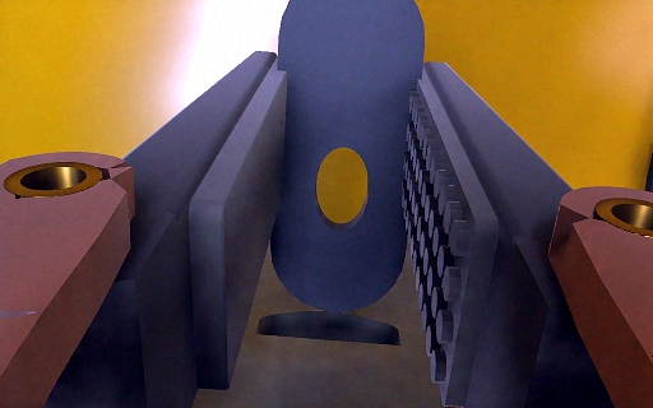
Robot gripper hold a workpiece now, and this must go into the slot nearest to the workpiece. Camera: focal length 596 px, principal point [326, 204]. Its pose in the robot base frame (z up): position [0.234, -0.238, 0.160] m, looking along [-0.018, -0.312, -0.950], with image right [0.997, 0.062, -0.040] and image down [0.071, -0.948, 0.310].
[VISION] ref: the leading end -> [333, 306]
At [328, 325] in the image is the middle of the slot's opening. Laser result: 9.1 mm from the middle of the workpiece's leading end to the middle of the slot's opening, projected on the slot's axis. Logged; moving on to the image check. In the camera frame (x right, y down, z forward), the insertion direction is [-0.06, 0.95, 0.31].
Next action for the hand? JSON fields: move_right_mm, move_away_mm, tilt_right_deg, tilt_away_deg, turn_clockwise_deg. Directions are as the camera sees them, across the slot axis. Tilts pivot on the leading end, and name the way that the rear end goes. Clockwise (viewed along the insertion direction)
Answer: {"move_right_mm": -0.7, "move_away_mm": 9.4, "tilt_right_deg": 0, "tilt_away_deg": -8, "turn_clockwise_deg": 0}

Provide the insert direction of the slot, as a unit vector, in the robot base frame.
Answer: [0.00, -1.00, 0.00]

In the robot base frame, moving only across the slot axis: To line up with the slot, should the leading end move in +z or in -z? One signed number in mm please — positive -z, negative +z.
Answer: 9.4

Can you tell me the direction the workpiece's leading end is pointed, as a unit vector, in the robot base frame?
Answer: [0.00, -0.99, 0.14]

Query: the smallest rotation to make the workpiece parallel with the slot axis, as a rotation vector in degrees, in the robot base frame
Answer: [8, 0, 0]

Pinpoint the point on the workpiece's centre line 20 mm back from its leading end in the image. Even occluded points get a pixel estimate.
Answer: [341, 195]

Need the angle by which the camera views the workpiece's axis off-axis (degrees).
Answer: 70

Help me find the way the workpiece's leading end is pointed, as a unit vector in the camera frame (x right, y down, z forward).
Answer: [-0.06, 0.98, 0.18]

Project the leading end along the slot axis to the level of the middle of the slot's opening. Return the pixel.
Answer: [330, 351]
